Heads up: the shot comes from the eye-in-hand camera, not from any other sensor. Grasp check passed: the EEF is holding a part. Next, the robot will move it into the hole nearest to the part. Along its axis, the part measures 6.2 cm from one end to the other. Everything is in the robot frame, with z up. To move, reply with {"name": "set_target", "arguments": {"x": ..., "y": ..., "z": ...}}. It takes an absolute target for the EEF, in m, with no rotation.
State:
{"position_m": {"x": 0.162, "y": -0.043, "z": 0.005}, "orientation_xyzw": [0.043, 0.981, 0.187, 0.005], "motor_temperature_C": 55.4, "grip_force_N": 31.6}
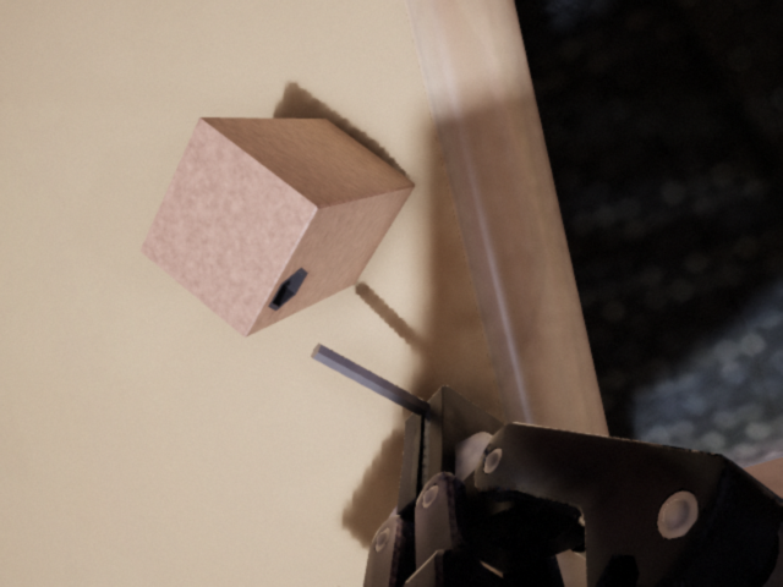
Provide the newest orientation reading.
[0.043, 0.981, 0.187, 0.005]
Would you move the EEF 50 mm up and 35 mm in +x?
{"name": "set_target", "arguments": {"x": 0.197, "y": -0.043, "z": 0.055}}
